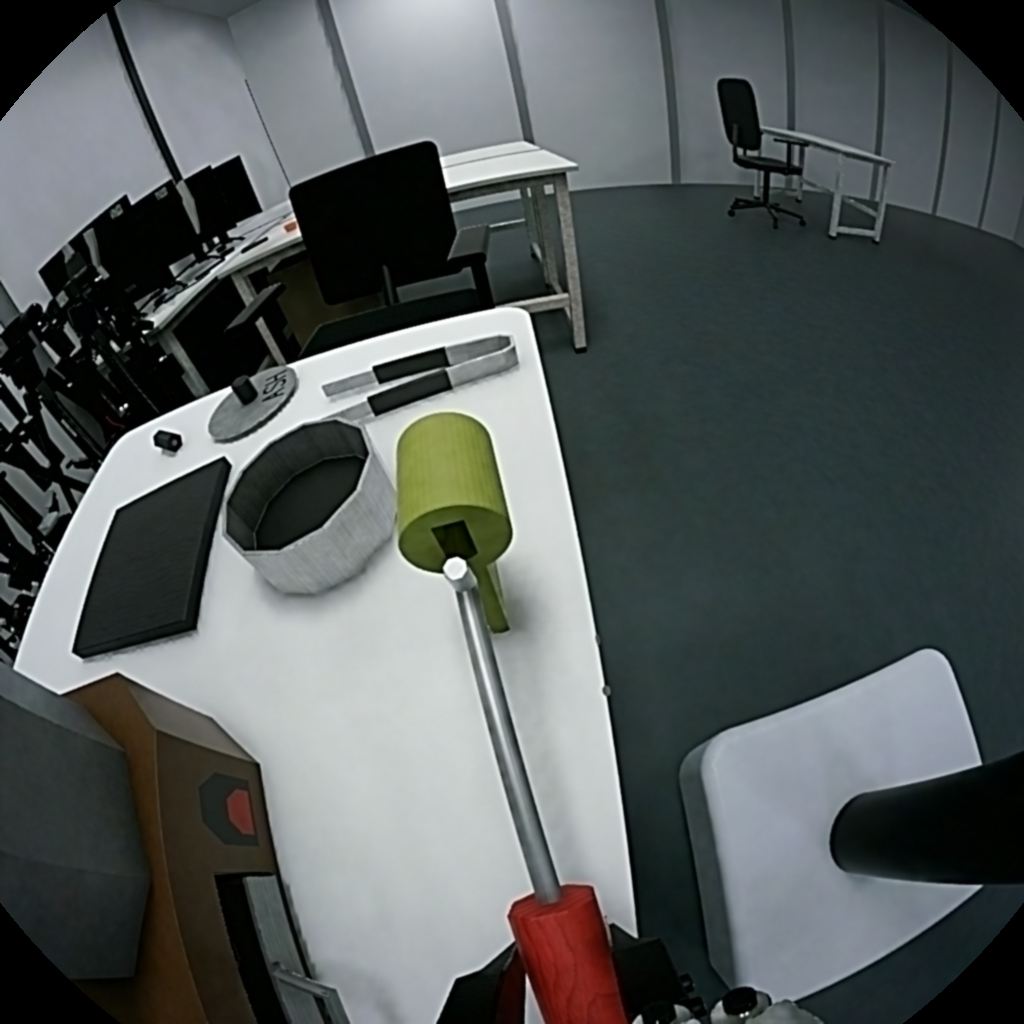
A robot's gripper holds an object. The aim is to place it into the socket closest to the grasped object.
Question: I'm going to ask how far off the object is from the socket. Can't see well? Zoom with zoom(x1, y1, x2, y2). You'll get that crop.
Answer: zoom(310, 430, 660, 780)
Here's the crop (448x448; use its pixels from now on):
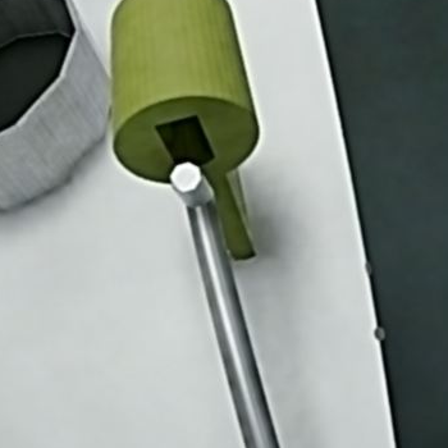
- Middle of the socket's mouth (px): (187, 144)
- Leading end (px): (191, 177)
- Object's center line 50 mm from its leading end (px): (241, 383)
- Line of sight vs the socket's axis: 54 degrees
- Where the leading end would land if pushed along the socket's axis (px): (185, 138)
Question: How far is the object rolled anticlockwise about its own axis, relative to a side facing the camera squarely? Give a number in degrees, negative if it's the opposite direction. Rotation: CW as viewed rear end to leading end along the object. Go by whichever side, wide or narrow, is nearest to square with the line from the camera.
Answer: +8
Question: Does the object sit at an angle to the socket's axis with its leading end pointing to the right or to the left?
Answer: Left
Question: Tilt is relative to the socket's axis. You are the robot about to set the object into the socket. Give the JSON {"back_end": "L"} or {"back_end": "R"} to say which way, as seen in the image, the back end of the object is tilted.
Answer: {"back_end": "R"}
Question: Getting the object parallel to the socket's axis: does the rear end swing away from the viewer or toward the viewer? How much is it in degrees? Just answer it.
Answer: Toward, 9 degrees
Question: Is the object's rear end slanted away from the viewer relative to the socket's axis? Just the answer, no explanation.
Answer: Yes
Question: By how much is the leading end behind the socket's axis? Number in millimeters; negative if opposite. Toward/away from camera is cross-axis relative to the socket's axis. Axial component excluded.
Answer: -2.9
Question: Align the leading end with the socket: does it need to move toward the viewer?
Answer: No
